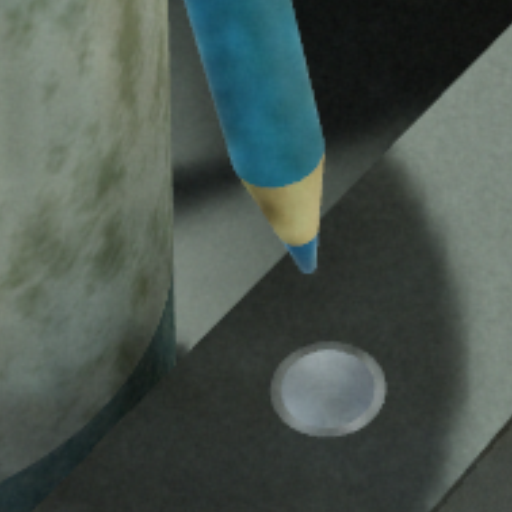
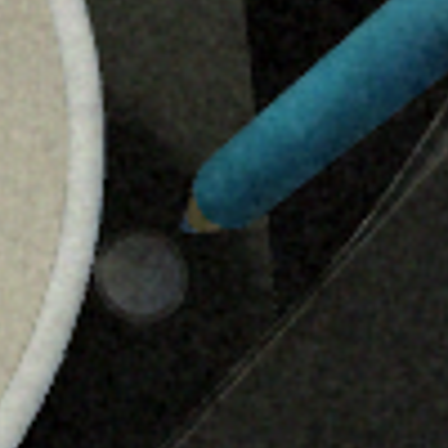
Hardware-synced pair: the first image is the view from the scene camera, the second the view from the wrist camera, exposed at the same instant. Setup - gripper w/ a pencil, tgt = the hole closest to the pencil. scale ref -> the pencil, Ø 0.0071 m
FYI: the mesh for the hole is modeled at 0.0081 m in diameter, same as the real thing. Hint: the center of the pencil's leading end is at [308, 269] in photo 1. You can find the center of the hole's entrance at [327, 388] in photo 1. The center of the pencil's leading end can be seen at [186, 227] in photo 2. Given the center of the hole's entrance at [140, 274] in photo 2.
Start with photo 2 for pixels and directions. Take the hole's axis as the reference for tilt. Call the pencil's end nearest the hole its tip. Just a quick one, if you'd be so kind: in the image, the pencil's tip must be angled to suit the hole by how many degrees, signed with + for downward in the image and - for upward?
+4°

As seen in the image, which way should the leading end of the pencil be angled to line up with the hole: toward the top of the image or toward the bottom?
bottom

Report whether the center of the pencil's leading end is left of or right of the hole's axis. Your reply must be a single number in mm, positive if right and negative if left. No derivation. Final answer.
-0.7

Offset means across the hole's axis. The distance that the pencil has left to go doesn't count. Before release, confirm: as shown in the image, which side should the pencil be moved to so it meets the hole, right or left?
Right

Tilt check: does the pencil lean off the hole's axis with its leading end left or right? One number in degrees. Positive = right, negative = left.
+3
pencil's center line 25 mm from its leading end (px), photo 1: [252, 55]
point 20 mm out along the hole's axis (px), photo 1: [312, 242]
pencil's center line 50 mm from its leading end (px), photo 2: [360, 83]
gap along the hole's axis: 16.0 mm
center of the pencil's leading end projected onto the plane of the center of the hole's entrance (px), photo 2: [134, 274]
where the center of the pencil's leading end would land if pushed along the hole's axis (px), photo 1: [321, 384]
